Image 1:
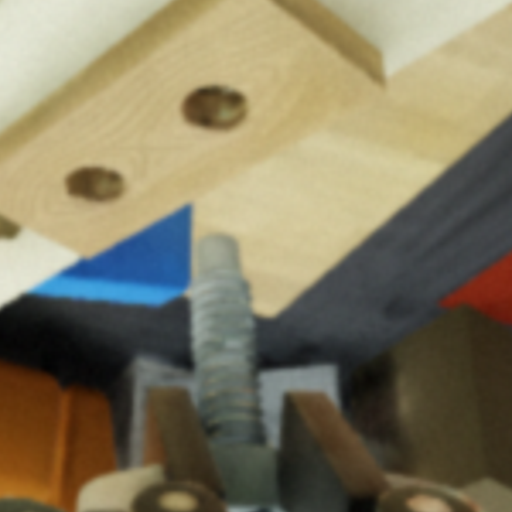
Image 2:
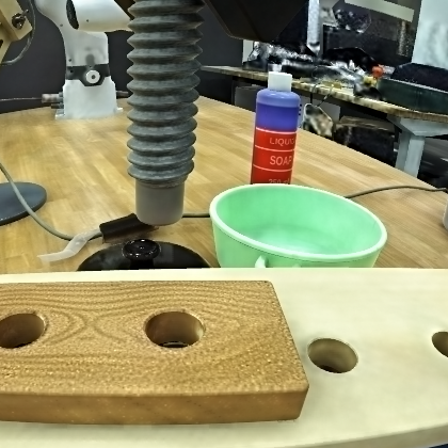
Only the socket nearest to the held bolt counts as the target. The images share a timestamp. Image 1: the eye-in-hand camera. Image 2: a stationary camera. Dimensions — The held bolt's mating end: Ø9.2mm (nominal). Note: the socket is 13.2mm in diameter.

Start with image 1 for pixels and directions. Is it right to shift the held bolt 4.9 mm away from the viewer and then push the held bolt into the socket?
No. That move goes the wrong way. Swing the held bolt's tail end 5° to the left and 2° toward the viewer, pivoting on its leading end. Move the held bolt 4.9 mm toward the viewer. Then slide it straight in.
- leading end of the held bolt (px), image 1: (216, 243)
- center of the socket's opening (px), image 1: (214, 109)
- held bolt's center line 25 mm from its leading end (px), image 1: (226, 366)
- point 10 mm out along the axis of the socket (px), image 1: (214, 149)
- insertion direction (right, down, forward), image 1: [0.10, -0.85, 0.52]
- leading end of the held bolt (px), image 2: (159, 215)
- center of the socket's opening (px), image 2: (174, 327)
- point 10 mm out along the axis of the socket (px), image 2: (174, 289)
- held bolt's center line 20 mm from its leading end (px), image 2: (162, 106)
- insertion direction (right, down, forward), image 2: [-0.02, 0.81, 0.59]
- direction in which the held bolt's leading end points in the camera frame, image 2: [-0.05, 0.76, 0.65]
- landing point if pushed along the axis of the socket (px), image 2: (161, 338)
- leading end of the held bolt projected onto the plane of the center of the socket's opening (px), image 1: (217, 125)
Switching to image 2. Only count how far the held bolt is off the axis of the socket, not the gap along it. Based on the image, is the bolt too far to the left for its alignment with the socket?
Yes
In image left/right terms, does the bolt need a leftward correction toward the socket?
No
